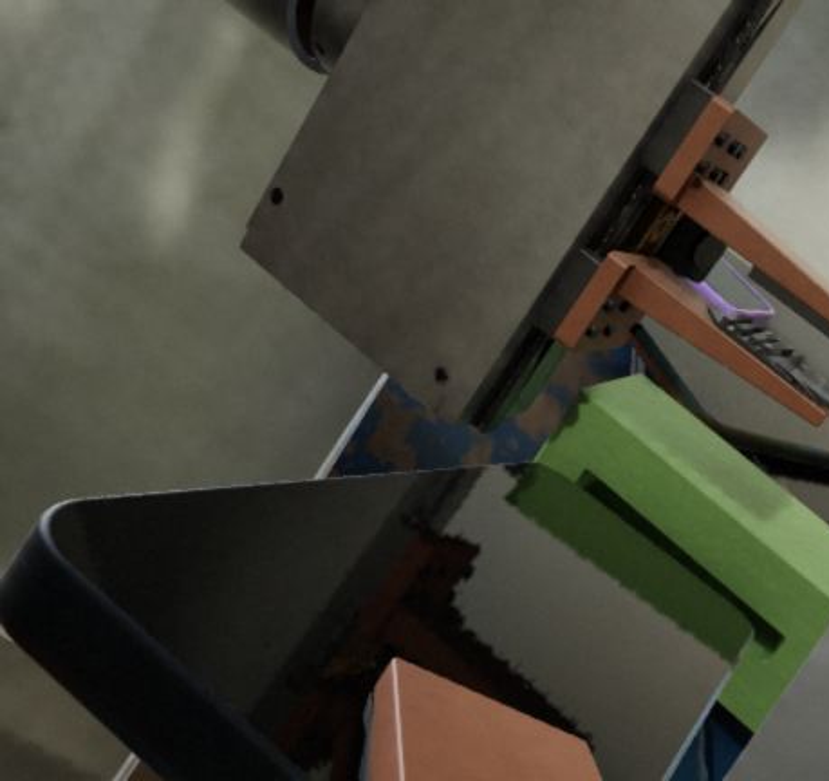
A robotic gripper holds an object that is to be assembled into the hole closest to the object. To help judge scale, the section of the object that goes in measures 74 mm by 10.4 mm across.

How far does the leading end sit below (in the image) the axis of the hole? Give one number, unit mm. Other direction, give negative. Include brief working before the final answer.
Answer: Leading end at [639, 555], hole at [673, 564]
Gap along the axis ≈ 14.9 mm
Pushed straight in, it lands at [659, 540]
Its miss has a component of 22.3 px toward the top of the picture
Scale that way ≈ 3.41 px/mm
Offset = 22.3 / 3.41 = 6.5 mm
Final answer: -6.5

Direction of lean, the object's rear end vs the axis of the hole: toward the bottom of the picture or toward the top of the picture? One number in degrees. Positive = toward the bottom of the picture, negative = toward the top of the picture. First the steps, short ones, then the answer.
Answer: Leading end at [639, 555]
50 mm back along its center line: [584, 583]
If it were straight, that would be at [551, 618]
The difference has a component of 36.5 px toward the top of the picture
At about 4.38 px/mm, that's 36.5 / 4.38 = 8.3 mm
Its rear end leans asin(8.3 / 50) = 10° that way, so its leading end points toward the bottom of the picture
Final answer: -10

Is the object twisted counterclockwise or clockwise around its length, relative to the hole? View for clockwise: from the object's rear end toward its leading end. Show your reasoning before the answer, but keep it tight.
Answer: Across its leading end, its midline runs from [550, 486] to [732, 627]
Matched to the hole, that would run from [553, 482] to [729, 631]
So it's rolled about 3° counterclockwise
Final answer: counterclockwise

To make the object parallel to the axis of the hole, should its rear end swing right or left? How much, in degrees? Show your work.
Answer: Leading end at [639, 555]
50 mm back along its center line: [584, 583]
If it were straight, that would be at [551, 618]
The difference has a component of 30.9 px right
At about 4.1 px/mm, that's 30.9 / 4.1 = 7.5 mm
Its rear end leans asin(7.5 / 50) = 9° that way, so its leading end points left
Final answer: left, 9°
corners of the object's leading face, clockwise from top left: [561, 471], [743, 611], [721, 642], [540, 501]
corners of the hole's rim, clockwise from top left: [585, 467], [786, 638], [764, 666], [566, 495]
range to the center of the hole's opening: 27.6 cm
